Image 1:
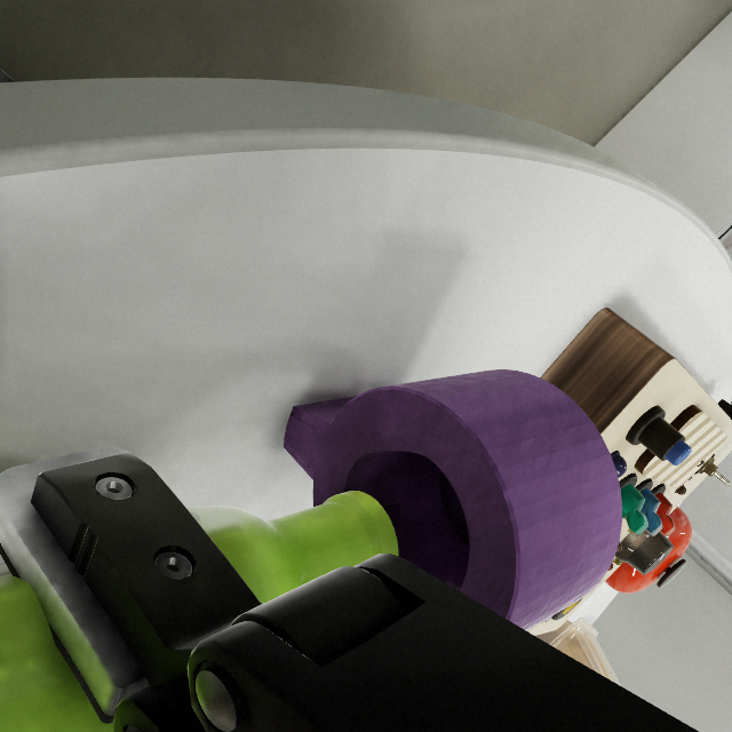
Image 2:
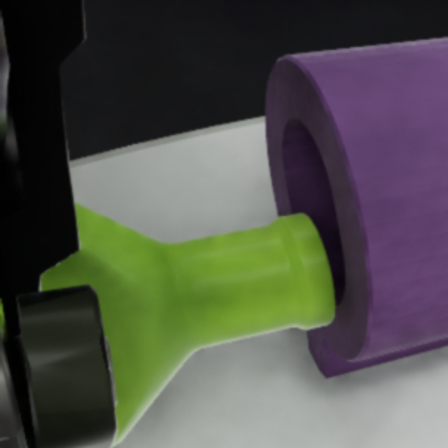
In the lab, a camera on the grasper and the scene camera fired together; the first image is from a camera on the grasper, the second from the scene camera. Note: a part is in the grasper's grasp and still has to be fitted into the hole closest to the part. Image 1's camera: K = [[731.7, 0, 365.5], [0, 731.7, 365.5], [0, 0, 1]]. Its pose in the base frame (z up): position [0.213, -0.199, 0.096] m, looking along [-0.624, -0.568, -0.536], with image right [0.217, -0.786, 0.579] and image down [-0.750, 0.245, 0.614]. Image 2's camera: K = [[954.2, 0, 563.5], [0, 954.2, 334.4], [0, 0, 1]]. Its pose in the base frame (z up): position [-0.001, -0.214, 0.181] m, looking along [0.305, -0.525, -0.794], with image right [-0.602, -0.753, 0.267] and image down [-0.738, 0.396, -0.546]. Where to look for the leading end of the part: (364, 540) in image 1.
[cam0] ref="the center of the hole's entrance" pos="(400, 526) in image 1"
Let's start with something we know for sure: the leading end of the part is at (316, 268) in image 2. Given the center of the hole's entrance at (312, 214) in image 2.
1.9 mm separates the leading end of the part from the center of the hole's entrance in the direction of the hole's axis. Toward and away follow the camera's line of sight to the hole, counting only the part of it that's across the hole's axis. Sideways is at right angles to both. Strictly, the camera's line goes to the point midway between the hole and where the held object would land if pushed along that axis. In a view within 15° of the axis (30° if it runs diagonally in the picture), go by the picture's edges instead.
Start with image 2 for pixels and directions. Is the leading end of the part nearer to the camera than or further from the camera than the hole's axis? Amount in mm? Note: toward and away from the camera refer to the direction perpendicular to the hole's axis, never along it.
Nearer, 1 mm

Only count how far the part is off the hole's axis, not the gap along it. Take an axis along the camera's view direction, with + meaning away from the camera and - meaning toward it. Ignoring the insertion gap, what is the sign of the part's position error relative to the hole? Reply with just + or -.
-

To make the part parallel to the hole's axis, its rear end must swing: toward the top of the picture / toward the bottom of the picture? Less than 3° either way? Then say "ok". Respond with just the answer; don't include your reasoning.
ok

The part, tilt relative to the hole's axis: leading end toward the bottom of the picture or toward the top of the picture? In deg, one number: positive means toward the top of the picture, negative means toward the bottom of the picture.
0

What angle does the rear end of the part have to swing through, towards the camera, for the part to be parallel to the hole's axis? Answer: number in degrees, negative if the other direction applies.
+1
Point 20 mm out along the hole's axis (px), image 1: (324, 553)
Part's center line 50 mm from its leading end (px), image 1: (139, 614)
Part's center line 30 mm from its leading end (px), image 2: (145, 306)
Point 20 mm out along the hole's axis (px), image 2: (201, 235)
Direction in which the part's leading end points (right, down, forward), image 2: [0.86, -0.24, 0.44]
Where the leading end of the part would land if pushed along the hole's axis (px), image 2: (326, 266)
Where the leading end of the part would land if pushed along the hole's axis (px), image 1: (370, 538)
